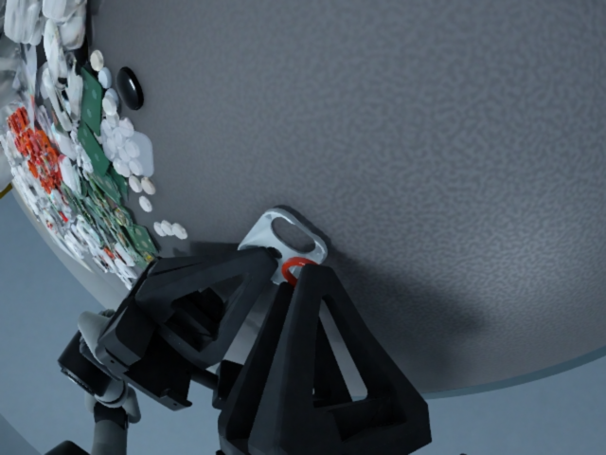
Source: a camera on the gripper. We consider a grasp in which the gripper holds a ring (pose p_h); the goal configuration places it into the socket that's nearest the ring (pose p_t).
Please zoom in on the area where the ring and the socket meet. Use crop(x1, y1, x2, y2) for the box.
crop(180, 90, 500, 410)
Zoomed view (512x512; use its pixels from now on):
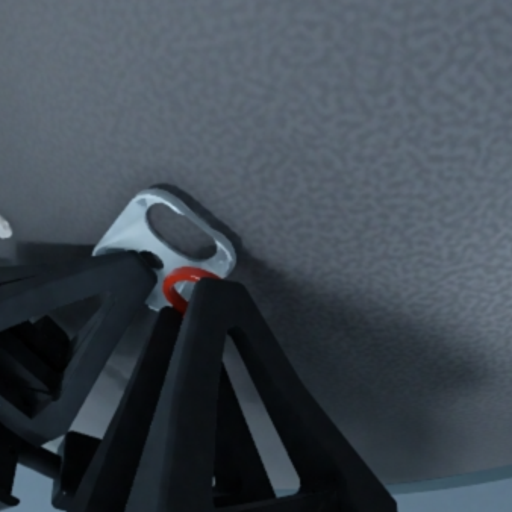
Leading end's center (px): (209, 296)
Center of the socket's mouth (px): (155, 261)
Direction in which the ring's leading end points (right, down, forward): [0.32, -0.66, 0.68]
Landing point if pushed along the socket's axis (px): (216, 281)
